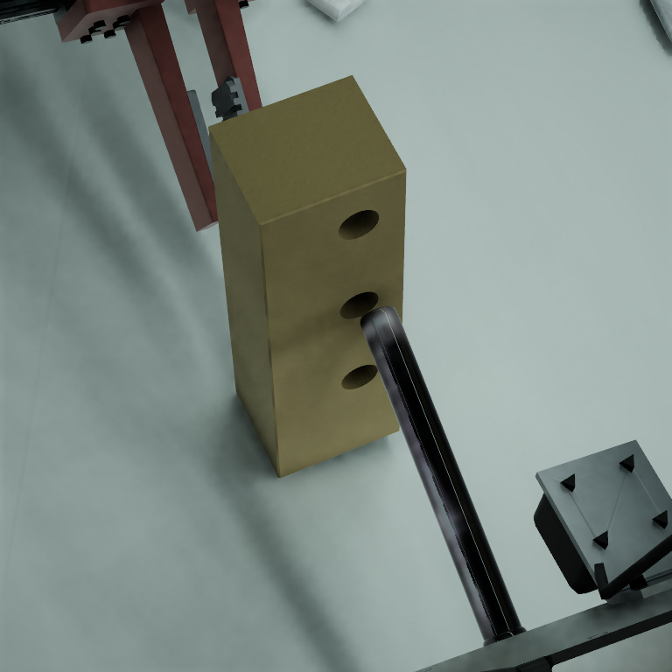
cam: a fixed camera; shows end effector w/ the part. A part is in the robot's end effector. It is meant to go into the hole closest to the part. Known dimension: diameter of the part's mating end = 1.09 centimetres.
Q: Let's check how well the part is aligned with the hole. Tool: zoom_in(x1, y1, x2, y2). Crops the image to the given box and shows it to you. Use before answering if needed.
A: zoom_in(300, 270, 470, 440)
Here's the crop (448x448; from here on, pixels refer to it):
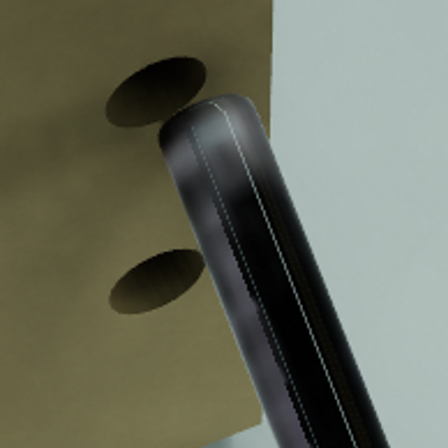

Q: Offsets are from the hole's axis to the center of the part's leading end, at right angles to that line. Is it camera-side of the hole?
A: No.

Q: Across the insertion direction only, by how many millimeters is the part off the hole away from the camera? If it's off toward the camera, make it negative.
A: +1.1 mm

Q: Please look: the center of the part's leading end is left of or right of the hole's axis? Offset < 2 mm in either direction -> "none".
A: right

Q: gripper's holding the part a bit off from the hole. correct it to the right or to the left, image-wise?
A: to the left

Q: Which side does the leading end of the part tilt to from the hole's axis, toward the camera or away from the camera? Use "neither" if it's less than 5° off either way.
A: toward

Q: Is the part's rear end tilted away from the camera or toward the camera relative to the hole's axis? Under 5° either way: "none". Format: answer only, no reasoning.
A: away

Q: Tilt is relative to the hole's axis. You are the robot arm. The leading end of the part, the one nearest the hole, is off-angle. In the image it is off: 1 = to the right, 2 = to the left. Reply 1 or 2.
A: 1

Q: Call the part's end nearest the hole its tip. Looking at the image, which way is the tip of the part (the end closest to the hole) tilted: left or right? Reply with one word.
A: right

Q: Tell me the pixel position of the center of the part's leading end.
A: [200, 108]

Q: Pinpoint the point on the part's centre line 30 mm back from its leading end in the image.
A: [302, 368]

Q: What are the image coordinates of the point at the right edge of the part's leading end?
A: [247, 90]

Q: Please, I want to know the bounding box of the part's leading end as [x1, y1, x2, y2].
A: [153, 87, 247, 130]

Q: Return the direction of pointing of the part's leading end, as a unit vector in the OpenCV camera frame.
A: [-0.35, -0.91, 0.22]

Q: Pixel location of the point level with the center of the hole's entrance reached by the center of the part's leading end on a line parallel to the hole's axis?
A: [186, 82]
